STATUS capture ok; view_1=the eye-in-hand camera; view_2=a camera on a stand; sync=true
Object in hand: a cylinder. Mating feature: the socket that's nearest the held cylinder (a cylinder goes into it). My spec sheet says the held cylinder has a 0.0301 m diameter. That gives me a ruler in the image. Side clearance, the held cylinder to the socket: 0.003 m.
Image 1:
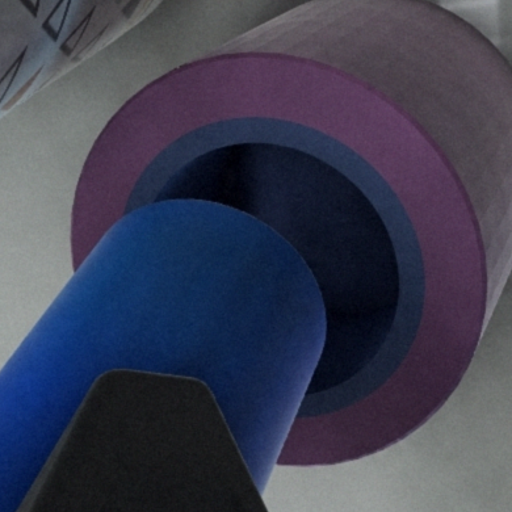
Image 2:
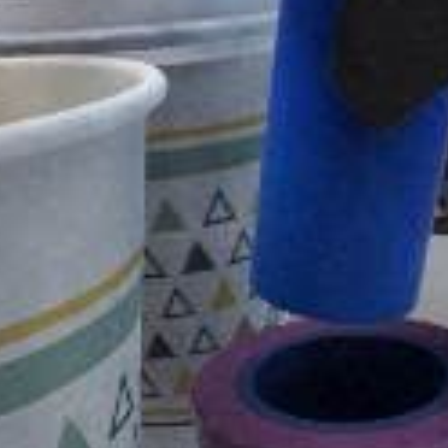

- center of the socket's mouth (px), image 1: (265, 274)
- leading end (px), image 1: (206, 307)
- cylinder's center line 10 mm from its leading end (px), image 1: (180, 353)
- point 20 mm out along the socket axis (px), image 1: (212, 331)
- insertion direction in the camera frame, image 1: [0.34, -0.38, 0.86]
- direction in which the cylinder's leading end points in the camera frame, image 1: [0.27, -0.55, 0.79]
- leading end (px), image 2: (332, 289)
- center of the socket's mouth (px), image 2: (349, 374)
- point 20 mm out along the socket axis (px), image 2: (345, 272)
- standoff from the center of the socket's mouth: 17 mm
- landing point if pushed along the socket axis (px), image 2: (336, 377)
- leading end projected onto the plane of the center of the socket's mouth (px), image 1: (252, 260)

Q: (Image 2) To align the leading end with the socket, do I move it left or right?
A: right

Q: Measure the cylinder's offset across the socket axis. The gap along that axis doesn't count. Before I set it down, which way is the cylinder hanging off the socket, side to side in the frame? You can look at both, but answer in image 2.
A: Left

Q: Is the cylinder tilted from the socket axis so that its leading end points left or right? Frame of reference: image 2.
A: left

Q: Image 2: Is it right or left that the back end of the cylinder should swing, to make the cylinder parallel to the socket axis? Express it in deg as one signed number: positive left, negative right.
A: 11

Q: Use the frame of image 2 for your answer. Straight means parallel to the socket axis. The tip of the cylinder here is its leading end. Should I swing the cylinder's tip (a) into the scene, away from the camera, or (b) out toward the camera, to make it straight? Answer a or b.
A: b

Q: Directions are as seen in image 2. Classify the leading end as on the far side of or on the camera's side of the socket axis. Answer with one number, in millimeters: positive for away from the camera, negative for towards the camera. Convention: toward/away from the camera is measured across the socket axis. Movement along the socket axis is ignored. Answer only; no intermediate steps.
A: -1
